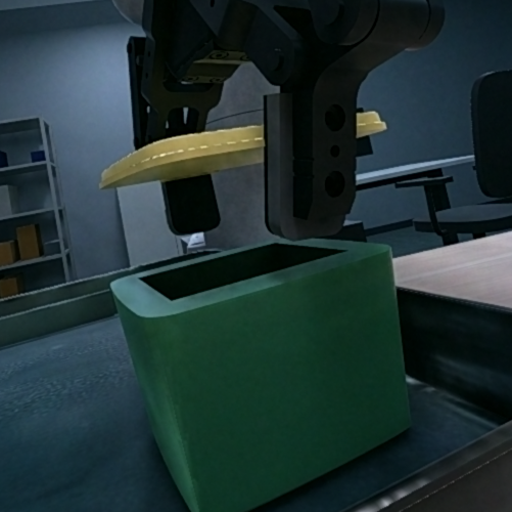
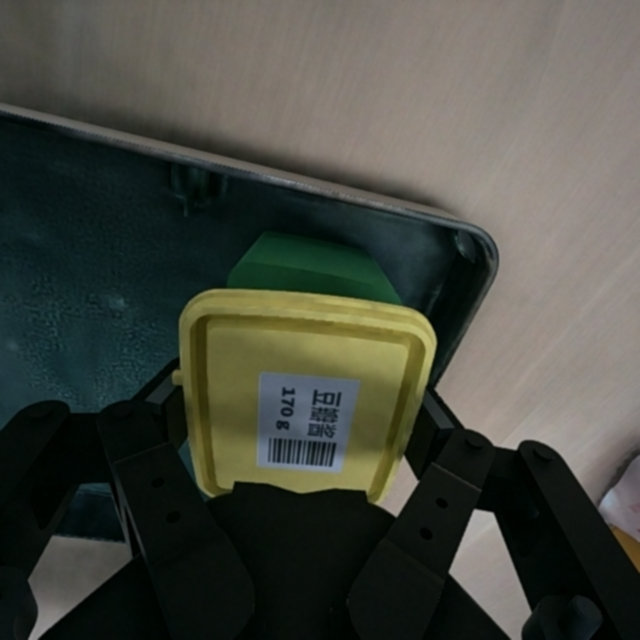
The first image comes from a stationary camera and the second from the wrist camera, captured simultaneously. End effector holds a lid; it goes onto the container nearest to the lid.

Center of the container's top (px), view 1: (236,265)
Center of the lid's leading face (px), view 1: (232,165)
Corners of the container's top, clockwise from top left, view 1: (104,280), (287,235), (414,246), (134,326)
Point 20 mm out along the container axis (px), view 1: (225,208)
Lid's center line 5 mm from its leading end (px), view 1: (229,151)
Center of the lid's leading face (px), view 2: (296,411)
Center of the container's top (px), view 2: (301,362)
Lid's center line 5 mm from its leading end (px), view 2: (295,423)
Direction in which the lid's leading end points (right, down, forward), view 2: [0.01, -0.52, 0.85]
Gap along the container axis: 34.7 mm
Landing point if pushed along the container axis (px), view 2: (300,349)
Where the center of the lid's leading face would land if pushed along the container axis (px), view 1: (251,260)
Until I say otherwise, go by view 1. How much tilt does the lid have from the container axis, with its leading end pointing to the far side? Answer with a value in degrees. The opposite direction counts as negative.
0
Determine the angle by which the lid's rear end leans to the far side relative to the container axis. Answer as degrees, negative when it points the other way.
0
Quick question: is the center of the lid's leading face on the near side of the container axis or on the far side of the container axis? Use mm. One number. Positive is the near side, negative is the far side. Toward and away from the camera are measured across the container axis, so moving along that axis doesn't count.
-4.1
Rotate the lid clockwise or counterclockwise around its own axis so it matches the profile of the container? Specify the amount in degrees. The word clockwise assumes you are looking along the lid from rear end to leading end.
Clockwise, 8 deg
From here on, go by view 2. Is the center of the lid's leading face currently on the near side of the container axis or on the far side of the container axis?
Near side
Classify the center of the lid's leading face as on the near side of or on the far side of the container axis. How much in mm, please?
Near side, 6.8 mm
